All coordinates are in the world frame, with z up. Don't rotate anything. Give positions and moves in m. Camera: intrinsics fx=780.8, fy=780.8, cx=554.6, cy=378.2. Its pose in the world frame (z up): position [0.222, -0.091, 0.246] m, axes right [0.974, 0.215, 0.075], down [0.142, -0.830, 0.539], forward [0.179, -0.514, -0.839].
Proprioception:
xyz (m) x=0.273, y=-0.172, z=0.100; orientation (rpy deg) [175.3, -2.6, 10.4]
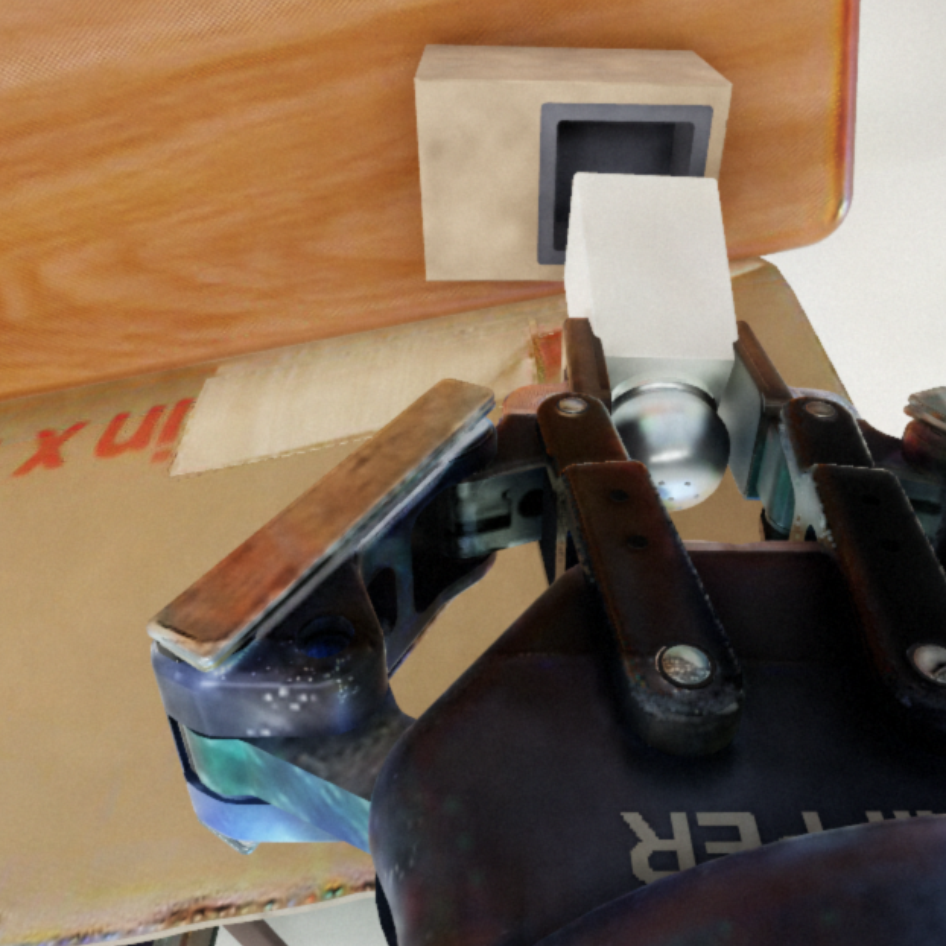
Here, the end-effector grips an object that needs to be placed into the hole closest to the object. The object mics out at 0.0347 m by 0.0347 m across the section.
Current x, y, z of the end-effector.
x=0.273, y=-0.172, z=0.100
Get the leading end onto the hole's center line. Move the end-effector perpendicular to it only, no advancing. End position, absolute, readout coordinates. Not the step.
x=0.270, y=-0.166, z=0.100
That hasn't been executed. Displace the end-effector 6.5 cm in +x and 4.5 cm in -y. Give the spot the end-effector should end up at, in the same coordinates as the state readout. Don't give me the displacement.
x=0.338, y=-0.217, z=0.100
